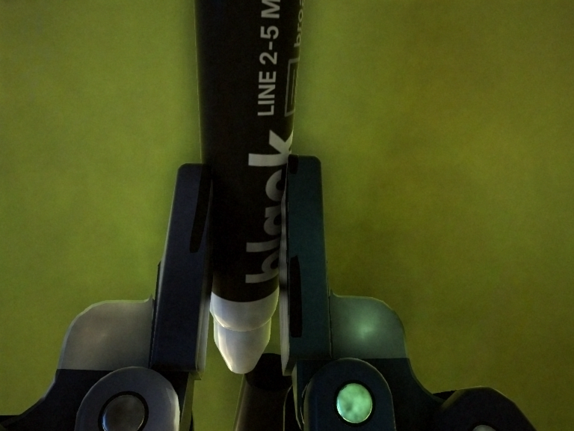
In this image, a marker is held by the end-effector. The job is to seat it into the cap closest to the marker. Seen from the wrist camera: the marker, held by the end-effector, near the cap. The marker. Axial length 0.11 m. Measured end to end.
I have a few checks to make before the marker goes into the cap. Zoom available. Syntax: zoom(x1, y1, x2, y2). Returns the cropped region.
zoom(100, 191, 340, 431)
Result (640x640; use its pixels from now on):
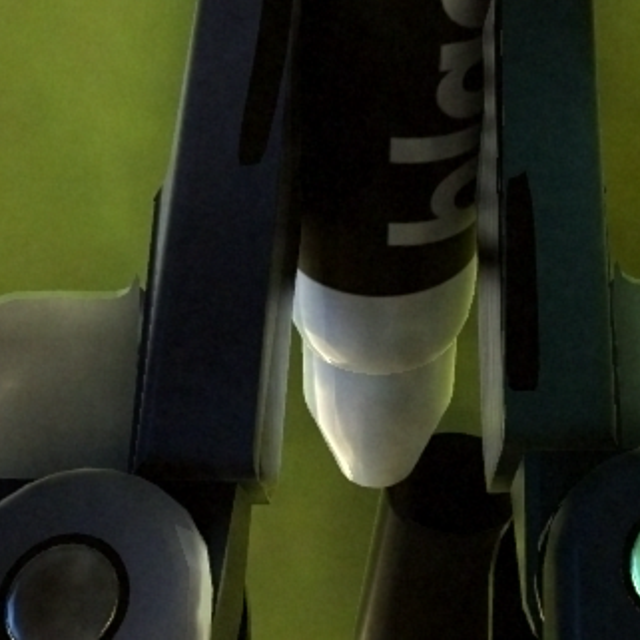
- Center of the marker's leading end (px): (377, 454)
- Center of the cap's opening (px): (455, 482)
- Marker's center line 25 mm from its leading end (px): (382, 262)
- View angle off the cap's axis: 47 degrees
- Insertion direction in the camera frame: [-0.11, 0.93, 0.35]
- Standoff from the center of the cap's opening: 5 mm
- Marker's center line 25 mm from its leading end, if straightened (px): (396, 241)
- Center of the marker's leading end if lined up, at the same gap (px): (460, 443)
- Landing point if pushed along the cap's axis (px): (374, 494)

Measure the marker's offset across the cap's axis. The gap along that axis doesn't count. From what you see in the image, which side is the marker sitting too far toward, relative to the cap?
The left

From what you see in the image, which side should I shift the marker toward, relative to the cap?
The right

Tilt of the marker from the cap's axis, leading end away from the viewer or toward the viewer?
Away

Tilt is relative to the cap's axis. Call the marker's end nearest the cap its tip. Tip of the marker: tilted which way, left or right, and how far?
2° to the right

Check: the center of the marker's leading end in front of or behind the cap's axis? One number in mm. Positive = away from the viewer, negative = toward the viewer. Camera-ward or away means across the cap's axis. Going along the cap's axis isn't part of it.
-3
